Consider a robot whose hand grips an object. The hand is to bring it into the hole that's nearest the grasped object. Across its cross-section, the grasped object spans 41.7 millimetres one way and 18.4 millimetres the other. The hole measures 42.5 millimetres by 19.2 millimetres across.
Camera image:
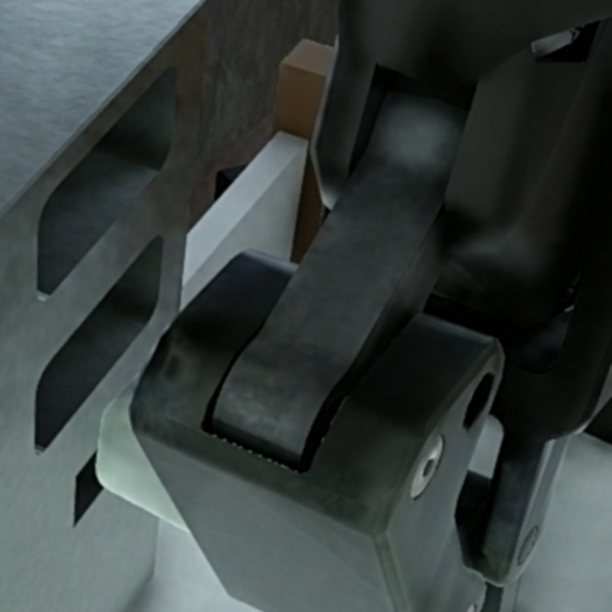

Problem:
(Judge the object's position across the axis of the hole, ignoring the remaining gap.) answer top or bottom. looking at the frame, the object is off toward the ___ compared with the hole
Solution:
bottom
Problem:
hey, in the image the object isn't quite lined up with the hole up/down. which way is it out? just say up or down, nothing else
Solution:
down
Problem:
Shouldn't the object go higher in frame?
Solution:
Yes
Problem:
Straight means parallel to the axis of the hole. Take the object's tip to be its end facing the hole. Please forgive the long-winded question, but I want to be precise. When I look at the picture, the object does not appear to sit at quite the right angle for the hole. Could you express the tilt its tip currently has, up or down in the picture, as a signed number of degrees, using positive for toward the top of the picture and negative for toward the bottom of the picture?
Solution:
+4.7°
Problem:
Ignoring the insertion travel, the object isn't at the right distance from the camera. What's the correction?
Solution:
Bring it closer to the camera.
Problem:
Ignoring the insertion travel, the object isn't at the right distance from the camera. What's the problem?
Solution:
It's too far from the camera.
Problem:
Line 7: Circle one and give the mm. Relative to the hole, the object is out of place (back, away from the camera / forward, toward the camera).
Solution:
Back, away from the camera, 1 mm
